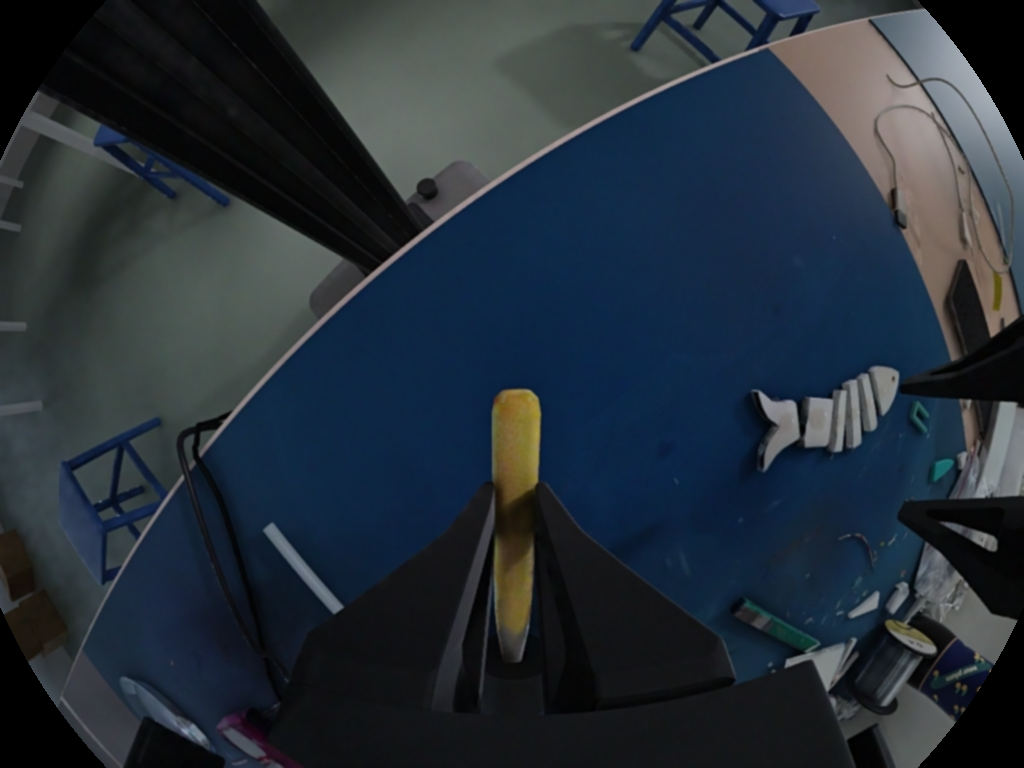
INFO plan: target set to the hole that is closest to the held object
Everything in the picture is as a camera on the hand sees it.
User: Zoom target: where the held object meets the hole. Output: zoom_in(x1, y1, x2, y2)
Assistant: zoom_in(460, 580, 570, 690)
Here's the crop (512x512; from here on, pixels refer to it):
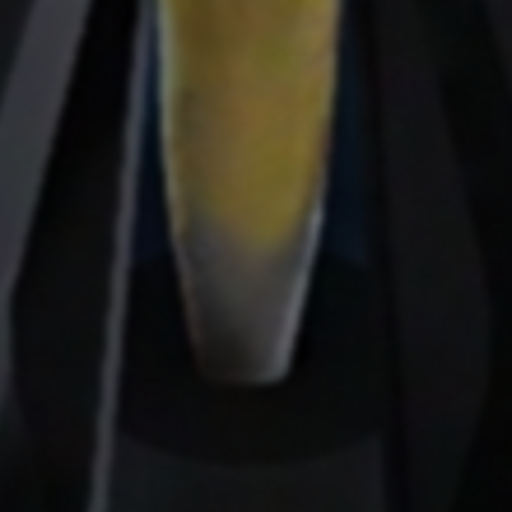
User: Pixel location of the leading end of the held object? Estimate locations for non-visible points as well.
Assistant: (242, 367)
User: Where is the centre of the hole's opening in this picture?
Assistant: (248, 346)
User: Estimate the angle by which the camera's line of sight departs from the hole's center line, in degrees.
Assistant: 46 degrees
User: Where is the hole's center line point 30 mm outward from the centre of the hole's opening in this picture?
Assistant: (252, 104)
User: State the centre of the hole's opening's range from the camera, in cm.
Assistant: 18.0 cm
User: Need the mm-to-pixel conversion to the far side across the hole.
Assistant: 6.9
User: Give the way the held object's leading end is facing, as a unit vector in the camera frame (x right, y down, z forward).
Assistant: [-0.01, 0.96, 0.27]
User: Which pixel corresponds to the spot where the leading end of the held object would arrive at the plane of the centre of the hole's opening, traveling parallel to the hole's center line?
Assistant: (241, 379)
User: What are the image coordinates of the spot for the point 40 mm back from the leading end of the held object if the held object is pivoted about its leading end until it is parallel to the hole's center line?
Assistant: (246, 25)
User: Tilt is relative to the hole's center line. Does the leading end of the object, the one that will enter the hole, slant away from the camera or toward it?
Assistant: away
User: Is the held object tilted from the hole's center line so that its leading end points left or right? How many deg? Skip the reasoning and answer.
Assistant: 0 degrees
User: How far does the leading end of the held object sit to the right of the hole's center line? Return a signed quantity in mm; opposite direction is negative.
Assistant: -1
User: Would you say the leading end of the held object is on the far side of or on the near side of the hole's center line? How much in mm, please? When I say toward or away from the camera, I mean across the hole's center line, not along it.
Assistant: Near side, 5 mm
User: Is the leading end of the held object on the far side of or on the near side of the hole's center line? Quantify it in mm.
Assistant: Near side, 5 mm
